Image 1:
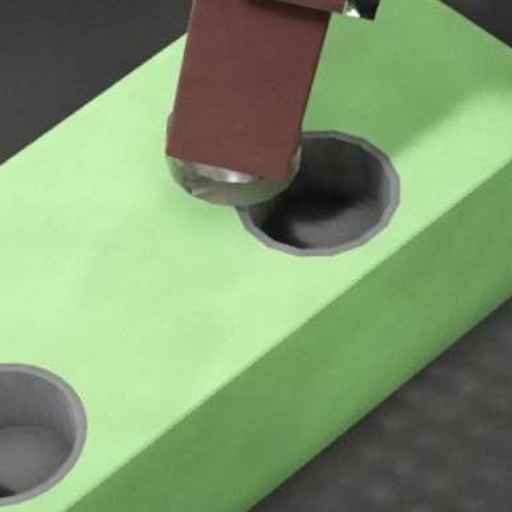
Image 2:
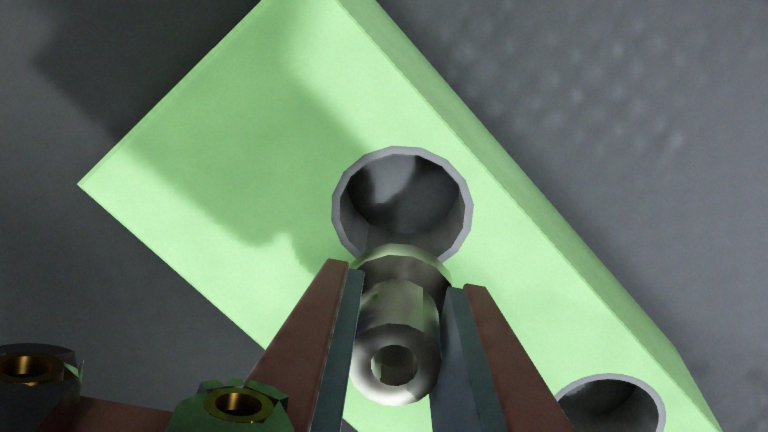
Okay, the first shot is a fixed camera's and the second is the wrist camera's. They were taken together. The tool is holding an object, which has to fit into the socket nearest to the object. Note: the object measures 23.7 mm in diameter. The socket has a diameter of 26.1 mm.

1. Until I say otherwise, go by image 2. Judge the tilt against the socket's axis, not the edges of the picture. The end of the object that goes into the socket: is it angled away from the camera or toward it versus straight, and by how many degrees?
Away from the camera, 7°
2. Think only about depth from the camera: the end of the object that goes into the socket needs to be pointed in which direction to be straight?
Toward the camera
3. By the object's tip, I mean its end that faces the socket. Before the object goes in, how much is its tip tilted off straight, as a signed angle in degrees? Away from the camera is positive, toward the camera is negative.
+7°
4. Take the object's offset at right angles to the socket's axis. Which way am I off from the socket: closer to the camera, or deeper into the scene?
Deeper into the scene.
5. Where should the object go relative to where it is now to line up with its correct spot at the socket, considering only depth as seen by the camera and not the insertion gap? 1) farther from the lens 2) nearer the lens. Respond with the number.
2
